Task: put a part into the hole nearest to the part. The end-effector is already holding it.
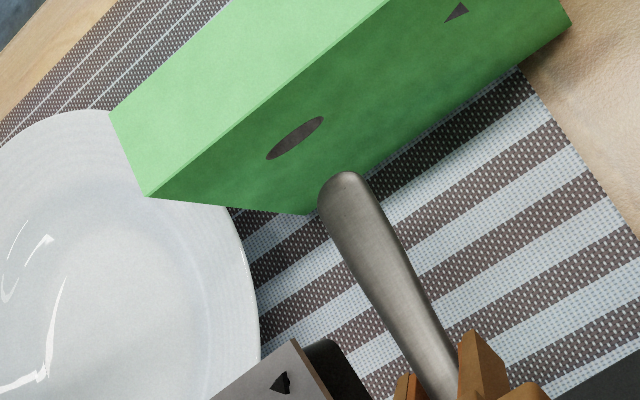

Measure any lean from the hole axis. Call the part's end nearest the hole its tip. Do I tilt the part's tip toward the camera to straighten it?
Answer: Yes.
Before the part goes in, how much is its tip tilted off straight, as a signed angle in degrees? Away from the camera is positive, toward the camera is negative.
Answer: +7.9°
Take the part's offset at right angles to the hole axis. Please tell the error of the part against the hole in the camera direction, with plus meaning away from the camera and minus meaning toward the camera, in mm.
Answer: +3.8 mm
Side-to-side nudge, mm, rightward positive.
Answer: -4.5 mm
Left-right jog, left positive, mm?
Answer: 4.5 mm
